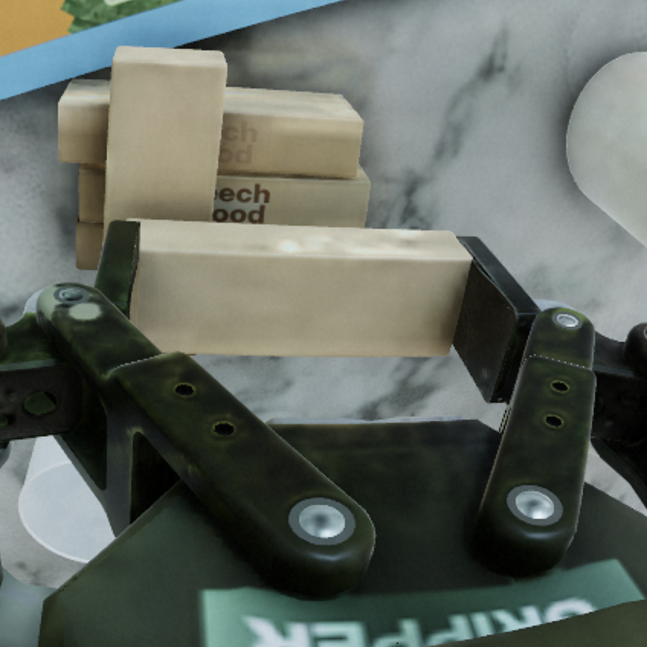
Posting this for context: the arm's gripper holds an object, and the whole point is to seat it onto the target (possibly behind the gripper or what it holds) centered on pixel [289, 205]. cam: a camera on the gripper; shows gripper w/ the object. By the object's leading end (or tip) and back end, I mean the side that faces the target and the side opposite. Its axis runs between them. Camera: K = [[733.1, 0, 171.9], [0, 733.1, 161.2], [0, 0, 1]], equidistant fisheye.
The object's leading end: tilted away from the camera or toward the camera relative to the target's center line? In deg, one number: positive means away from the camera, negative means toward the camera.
1

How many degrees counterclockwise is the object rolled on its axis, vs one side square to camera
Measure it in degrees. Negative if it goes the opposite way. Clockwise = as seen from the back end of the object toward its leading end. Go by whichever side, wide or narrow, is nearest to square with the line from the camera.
-21

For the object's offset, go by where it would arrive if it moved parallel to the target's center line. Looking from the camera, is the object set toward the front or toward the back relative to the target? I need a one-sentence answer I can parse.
It is set toward the back.

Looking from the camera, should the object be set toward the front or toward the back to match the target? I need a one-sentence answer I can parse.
It should be set toward the front.

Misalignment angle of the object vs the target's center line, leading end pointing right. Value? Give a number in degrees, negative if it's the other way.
0
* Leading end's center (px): [288, 274]
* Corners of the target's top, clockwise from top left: [209, 174], [373, 180], [364, 233], [205, 228]
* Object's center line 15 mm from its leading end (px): [298, 308]
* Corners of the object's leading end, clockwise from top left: [124, 216], [452, 229], [431, 323], [122, 315]
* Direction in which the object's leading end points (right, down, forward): [0.01, -0.33, 0.94]
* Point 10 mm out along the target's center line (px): [295, 221]
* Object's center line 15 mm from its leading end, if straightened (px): [298, 309]
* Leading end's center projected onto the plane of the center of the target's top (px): [275, 230]
